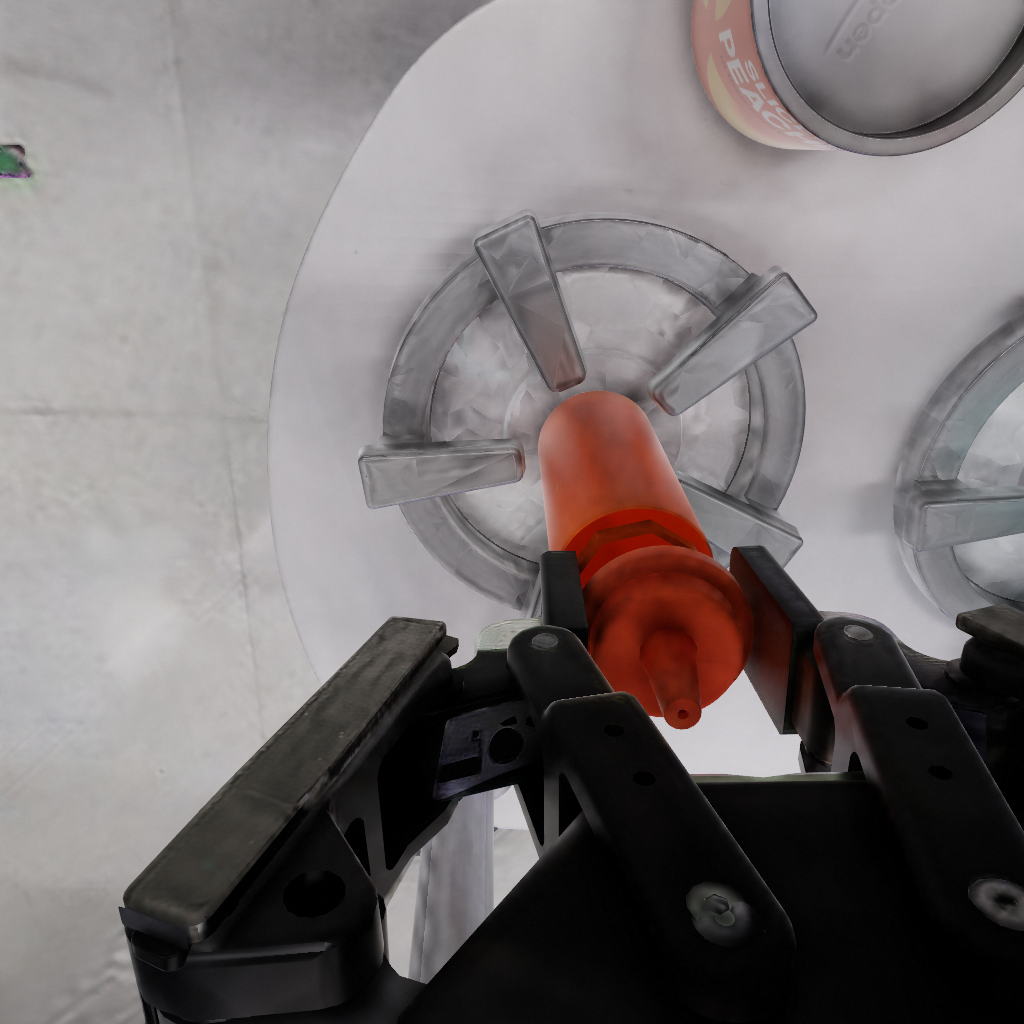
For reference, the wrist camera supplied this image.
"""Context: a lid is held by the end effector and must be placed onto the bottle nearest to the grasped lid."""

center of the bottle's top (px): [637, 588]
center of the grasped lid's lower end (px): [659, 625]
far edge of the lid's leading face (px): [683, 698]
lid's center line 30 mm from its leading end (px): [688, 707]
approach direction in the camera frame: [-0.03, -0.43, 0.90]
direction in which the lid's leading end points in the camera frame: [0.01, -0.32, 0.95]
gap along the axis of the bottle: 11.5 mm
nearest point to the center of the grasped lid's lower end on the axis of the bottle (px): [646, 618]
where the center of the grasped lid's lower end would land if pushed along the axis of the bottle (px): [648, 595]

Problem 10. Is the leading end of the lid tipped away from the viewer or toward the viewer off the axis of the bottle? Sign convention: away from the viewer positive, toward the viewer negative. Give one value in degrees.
+7

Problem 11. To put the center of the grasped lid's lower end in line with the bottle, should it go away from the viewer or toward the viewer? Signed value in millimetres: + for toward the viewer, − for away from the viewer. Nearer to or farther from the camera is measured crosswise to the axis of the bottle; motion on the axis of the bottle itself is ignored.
+2.5

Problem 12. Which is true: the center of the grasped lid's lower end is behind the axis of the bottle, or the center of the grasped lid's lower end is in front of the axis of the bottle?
behind
